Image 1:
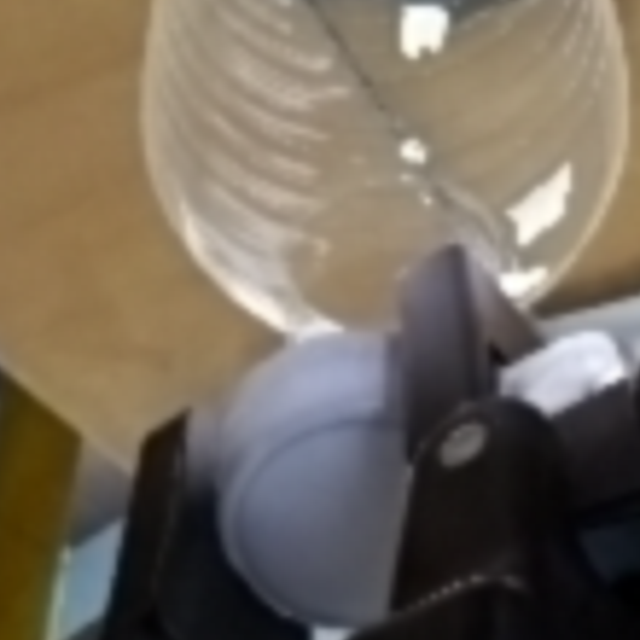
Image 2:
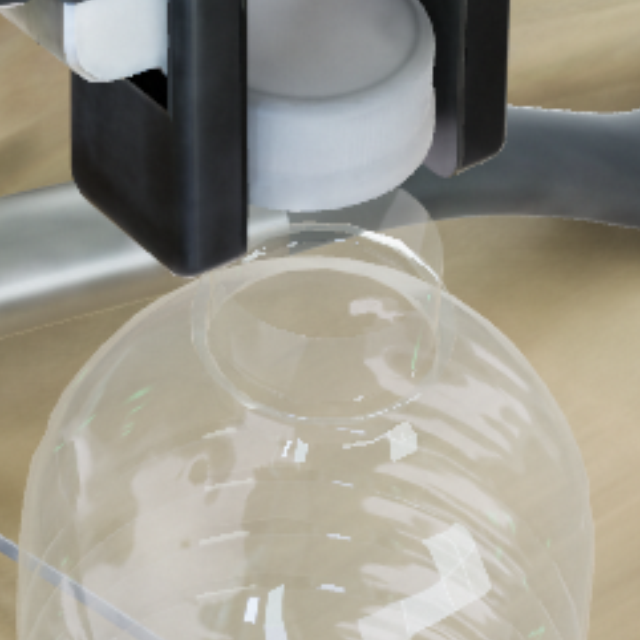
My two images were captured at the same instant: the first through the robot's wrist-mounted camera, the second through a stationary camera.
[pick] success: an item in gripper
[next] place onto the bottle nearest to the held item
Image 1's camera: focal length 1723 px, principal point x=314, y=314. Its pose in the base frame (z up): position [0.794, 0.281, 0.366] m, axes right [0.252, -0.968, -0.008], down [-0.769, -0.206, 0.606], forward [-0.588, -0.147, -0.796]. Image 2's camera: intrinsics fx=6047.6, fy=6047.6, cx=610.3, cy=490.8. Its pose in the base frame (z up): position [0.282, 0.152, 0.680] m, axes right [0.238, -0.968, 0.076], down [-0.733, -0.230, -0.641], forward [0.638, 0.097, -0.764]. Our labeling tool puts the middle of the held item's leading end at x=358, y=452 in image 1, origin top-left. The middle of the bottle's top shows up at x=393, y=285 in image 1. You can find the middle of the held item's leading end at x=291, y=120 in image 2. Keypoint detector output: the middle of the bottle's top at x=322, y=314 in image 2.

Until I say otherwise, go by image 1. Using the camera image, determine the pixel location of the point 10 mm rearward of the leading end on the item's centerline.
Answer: x=362, y=514

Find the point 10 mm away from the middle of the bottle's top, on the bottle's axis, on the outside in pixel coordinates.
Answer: x=395, y=341

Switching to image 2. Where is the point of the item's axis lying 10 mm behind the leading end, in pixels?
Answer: x=297, y=42

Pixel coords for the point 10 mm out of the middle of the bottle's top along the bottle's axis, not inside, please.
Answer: x=326, y=249

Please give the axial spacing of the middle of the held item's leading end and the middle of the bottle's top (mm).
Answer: 28.3 mm

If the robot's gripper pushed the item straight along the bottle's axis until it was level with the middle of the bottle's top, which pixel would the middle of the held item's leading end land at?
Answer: x=281, y=308

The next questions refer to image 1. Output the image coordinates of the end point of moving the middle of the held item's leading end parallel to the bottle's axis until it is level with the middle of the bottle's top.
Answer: x=355, y=281

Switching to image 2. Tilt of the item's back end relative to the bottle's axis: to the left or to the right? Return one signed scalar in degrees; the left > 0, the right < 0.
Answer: -1

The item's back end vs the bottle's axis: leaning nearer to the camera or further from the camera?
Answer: Further

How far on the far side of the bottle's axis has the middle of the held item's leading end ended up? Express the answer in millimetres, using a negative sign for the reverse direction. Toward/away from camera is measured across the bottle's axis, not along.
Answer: 0.4

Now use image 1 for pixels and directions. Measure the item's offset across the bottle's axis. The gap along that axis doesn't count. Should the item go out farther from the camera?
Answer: Yes

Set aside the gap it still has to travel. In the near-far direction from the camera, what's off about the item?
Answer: It's too near the camera.
